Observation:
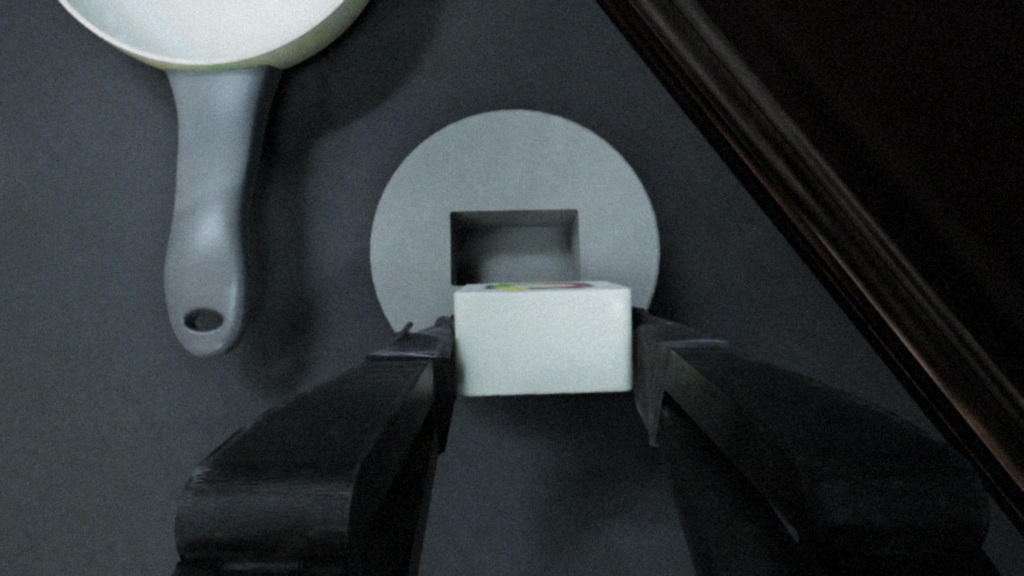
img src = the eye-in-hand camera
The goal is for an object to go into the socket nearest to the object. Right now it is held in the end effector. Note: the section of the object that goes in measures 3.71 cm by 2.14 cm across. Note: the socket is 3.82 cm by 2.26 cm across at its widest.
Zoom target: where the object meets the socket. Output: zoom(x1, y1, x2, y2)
zoom(350, 120, 790, 560)
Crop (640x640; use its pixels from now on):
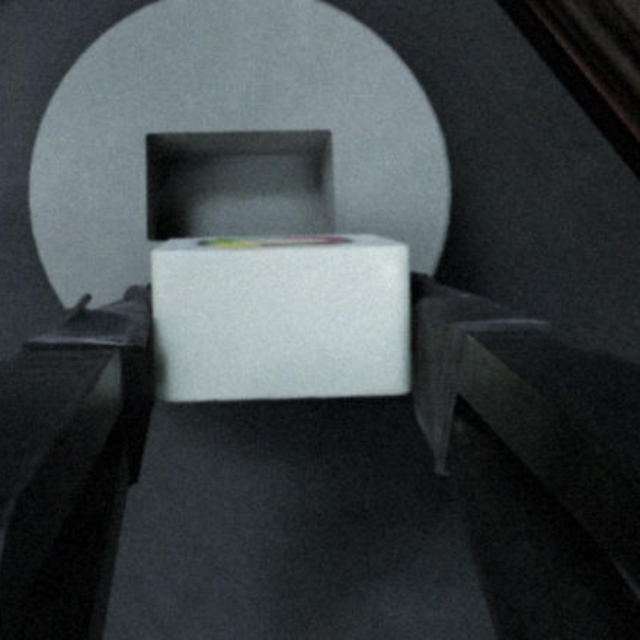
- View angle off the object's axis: 7°
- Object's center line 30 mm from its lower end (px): (282, 317)
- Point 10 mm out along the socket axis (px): (240, 175)

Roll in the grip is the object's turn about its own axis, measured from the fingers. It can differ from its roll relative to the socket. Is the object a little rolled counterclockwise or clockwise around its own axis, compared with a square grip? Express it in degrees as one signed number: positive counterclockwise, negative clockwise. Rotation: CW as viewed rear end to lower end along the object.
1

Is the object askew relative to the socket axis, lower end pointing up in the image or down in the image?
Up

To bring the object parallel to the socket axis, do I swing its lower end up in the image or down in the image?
Down

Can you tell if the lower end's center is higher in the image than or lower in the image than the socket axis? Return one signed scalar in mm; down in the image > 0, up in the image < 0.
23.6

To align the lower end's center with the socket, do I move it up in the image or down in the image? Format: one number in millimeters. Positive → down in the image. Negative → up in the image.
-23.6
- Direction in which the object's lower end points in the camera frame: [-0.01, -0.06, 1.00]

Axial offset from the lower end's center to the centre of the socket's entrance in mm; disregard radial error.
Hard to tell from nearly end-on: probably 15 to 35 mm. A look from the side would settle it.
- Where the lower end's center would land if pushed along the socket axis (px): (268, 300)
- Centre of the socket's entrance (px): (240, 185)
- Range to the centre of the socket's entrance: 19.0 cm
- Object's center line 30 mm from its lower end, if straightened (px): (281, 277)
